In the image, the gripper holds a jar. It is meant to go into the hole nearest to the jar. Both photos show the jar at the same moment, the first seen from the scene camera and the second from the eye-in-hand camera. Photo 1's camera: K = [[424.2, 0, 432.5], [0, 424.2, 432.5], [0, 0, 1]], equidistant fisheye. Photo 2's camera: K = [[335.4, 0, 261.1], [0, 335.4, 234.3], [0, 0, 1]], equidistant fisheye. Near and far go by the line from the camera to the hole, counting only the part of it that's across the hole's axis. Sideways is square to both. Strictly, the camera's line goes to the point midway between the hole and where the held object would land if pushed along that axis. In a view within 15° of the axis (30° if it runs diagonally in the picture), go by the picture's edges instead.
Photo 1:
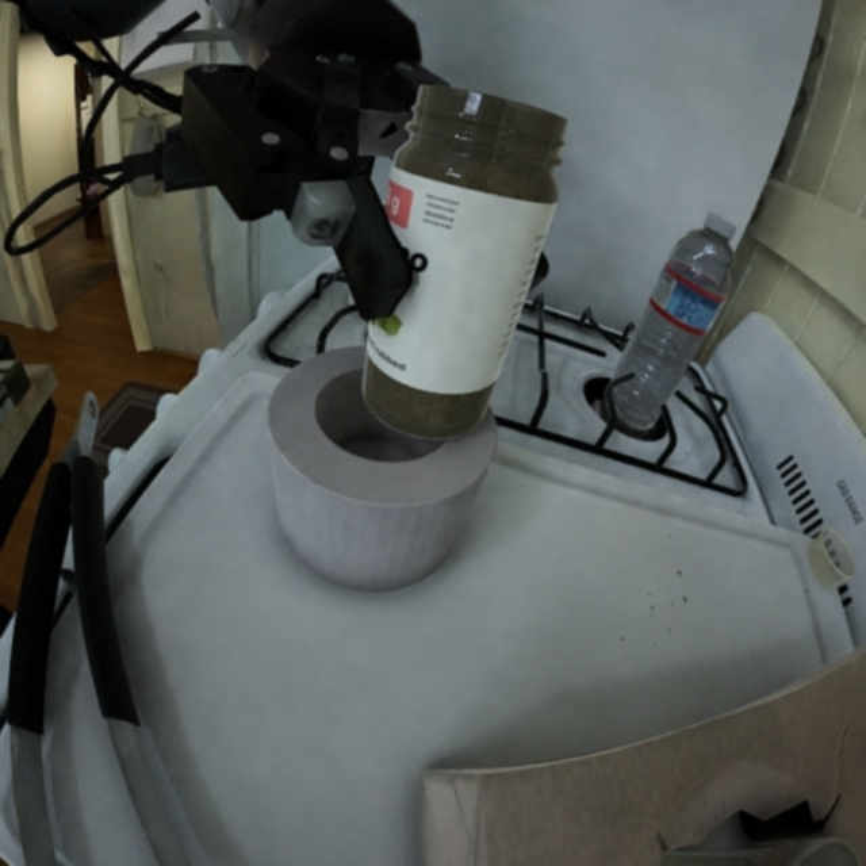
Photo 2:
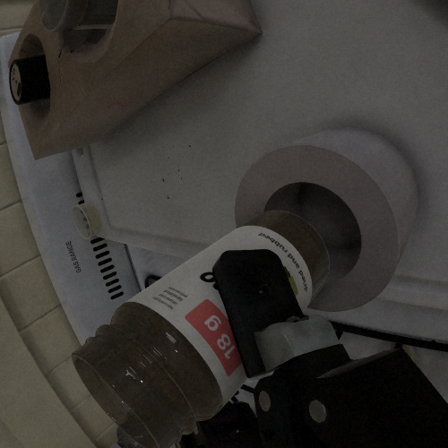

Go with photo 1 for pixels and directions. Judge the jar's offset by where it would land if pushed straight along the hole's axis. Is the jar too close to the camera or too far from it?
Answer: Too far
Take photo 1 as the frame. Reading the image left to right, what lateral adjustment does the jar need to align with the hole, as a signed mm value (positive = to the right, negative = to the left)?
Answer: -13 mm
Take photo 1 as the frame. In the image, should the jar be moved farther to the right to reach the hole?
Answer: No
